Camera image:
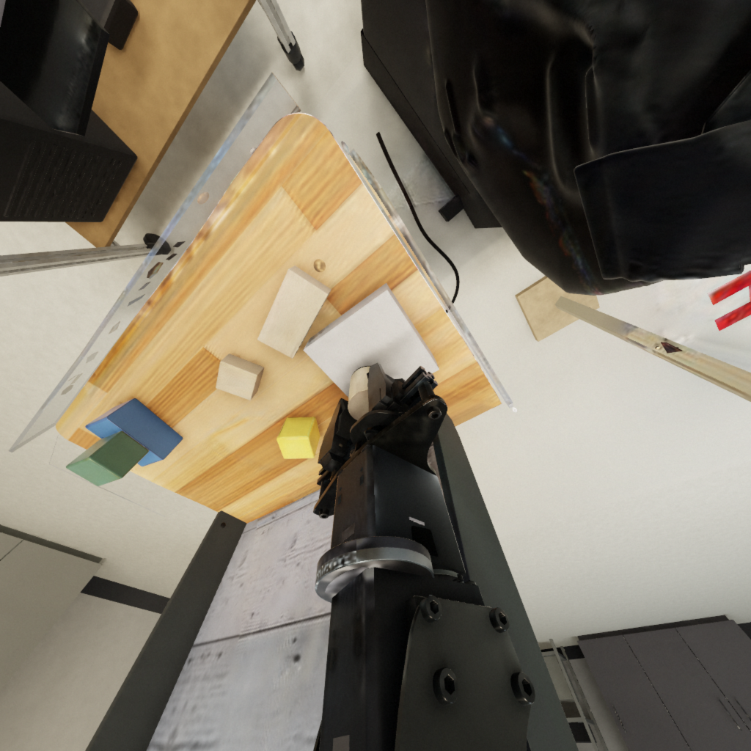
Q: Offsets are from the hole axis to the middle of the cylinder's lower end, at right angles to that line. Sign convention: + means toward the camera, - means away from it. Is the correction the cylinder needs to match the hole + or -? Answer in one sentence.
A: The correction is -.
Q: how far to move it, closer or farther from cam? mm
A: farther, 3.1 mm
